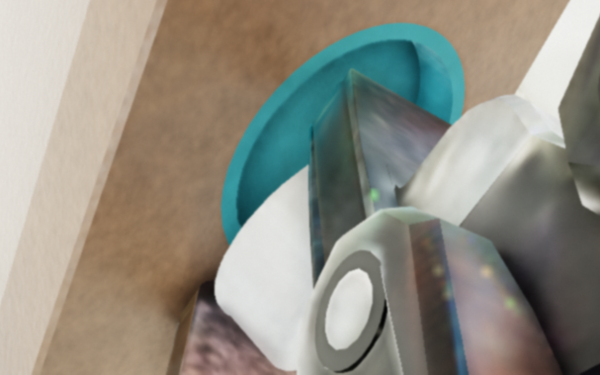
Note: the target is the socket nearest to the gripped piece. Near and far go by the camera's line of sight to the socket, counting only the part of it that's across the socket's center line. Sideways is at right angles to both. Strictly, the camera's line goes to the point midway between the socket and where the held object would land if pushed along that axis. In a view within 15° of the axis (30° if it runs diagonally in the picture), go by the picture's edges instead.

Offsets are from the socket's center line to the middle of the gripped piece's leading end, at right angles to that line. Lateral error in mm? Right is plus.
-9 mm
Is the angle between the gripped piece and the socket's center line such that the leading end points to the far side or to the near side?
Near side
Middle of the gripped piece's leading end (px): (310, 229)
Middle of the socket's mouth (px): (350, 159)
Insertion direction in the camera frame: [-0.54, -0.58, 0.61]
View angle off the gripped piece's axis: 67°
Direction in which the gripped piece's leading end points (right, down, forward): [-0.61, -0.66, 0.44]
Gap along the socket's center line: 4 mm
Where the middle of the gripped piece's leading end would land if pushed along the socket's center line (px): (290, 206)
